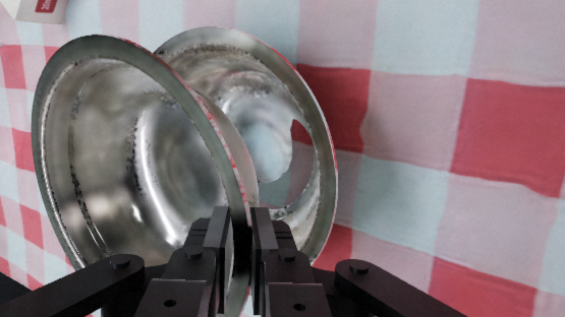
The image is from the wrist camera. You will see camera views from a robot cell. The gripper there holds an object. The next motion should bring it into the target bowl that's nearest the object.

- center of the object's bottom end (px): (194, 174)
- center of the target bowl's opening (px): (212, 167)
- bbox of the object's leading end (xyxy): [145, 101, 253, 241]
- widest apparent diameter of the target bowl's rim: 246 px
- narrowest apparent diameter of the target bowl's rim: 180 px
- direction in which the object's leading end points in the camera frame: [0.59, -0.28, 0.75]
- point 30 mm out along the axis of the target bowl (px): (167, 182)
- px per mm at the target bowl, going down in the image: 2.0
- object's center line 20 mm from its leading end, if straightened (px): (163, 184)

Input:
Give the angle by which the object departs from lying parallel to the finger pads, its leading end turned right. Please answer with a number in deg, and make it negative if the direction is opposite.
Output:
36

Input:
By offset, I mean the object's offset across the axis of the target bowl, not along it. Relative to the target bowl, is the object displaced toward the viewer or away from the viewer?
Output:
Away from the viewer

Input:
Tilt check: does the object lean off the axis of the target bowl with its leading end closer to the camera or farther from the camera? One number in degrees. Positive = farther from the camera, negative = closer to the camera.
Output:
-2

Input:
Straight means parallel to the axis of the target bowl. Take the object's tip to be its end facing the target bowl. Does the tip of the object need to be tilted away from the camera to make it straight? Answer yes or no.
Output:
yes

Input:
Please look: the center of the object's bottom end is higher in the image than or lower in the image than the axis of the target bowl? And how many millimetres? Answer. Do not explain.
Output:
0 mm

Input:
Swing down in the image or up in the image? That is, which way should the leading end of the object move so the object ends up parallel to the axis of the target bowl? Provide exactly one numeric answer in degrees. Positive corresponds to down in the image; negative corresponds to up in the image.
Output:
3

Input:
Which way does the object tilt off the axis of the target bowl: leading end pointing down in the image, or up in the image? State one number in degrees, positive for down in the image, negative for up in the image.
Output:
-3
